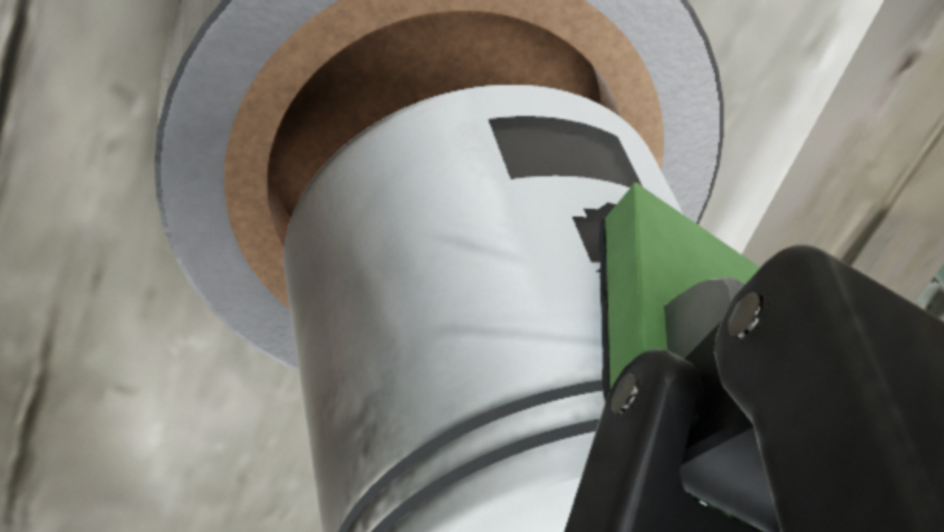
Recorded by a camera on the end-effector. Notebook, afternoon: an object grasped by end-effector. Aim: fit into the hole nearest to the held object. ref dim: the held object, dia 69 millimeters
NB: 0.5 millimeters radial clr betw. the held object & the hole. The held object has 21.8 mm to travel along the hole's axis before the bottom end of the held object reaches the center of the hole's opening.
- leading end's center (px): [477, 245]
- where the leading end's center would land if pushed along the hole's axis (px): [456, 181]
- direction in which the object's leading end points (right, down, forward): [-0.20, -0.70, 0.69]
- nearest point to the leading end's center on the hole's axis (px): [470, 245]
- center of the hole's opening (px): [449, 181]
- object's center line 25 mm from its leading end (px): [510, 348]
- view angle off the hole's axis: 33°
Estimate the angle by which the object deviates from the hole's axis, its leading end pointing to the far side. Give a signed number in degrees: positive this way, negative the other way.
-9
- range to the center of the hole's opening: 21.9 cm
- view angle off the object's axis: 45°
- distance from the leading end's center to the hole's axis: 1.3 mm
